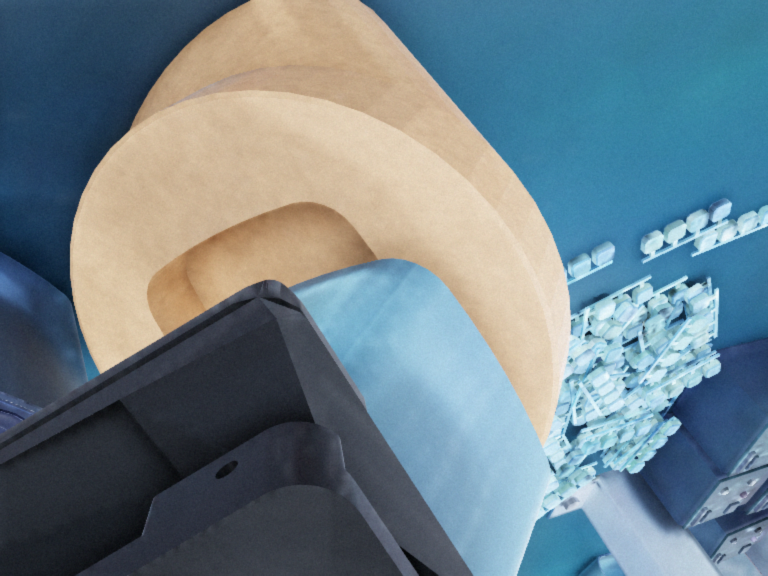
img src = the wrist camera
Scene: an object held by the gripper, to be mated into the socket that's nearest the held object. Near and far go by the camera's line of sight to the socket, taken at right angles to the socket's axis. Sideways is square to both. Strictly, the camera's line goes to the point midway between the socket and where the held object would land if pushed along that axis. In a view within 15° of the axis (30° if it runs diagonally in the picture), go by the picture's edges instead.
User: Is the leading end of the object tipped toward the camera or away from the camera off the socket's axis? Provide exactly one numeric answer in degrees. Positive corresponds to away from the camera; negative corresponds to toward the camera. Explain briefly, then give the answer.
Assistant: If it were straight, the object would be seen about 42° from end-on
It's seen about 47° from end-on
Its back end leans 47 - 42 = 5° away from the camera, so its leading end points toward the camera
=> -5
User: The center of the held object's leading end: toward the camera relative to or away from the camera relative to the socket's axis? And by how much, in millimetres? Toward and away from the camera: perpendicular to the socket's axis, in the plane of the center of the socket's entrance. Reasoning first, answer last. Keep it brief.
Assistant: Leading end at (380, 403), socket at (294, 349)
Gap along the axis ≈ 17.2 mm
Pushed straight in, it lands at (400, 365)
Its miss has a component of 43.8 px toward the camera
Scale that way ≈ 2.83 px/mm
Offset = 43.8 / 2.83 = 15.5 mm
=> toward, 15.5 mm
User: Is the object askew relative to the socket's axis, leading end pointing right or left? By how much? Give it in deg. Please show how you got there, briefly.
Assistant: Leading end at (380, 403)
10 mm back along its center line: (363, 429)
If it were straight, that would be at (367, 428)
The difference has a component of 2.6 px left
At about 4.18 px/mm, that's 2.6 / 4.18 = 0.6 mm
Its back end leans asin(0.6 / 10) = 3° that way, so its leading end points right
=> right, 3°
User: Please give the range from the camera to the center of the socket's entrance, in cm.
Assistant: 22.5 cm
